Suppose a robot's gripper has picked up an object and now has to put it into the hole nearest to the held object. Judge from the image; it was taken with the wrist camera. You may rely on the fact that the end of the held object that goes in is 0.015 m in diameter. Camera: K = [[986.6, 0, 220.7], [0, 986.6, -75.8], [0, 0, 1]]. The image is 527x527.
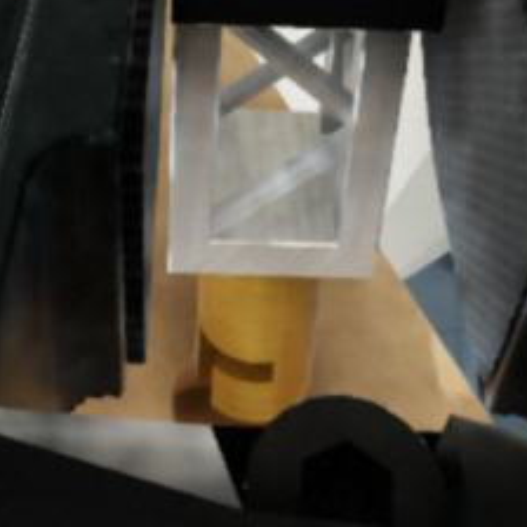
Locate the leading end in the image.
x=252, y=373
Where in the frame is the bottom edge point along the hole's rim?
x=241, y=482
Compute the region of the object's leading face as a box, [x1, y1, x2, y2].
[194, 325, 309, 426]
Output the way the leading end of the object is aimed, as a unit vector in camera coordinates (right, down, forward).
[-0.04, 0.88, 0.48]
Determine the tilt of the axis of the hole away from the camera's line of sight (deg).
30 deg
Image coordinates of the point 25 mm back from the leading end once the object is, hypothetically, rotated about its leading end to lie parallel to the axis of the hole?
x=315, y=272
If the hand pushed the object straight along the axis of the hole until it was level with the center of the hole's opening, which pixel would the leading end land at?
x=241, y=391
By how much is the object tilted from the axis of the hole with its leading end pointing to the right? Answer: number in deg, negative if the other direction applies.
13
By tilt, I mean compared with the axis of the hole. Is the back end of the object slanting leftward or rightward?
It slants leftward.
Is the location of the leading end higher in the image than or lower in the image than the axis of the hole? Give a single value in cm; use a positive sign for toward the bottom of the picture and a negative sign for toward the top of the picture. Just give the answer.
-0.22
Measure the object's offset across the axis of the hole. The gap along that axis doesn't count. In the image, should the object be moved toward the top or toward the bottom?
Bottom
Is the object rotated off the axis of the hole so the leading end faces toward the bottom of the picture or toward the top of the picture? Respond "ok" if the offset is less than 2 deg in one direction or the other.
down
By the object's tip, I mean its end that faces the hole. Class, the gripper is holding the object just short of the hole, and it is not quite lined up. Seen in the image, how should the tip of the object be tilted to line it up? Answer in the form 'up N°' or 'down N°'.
up 11°
